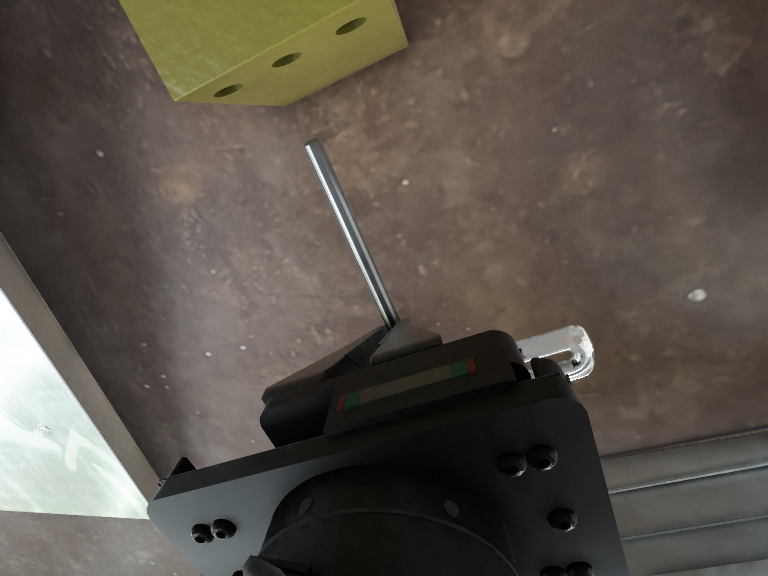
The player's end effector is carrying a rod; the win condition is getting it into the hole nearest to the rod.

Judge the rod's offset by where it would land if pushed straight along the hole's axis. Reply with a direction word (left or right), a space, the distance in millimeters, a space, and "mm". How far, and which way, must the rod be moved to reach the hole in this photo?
right 4 mm
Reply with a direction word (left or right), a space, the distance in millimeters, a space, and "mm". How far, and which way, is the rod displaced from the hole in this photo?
left 4 mm
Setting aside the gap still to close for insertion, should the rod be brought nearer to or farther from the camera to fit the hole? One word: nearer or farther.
nearer
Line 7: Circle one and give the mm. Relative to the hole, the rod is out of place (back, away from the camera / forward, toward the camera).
Back, away from the camera, 2 mm
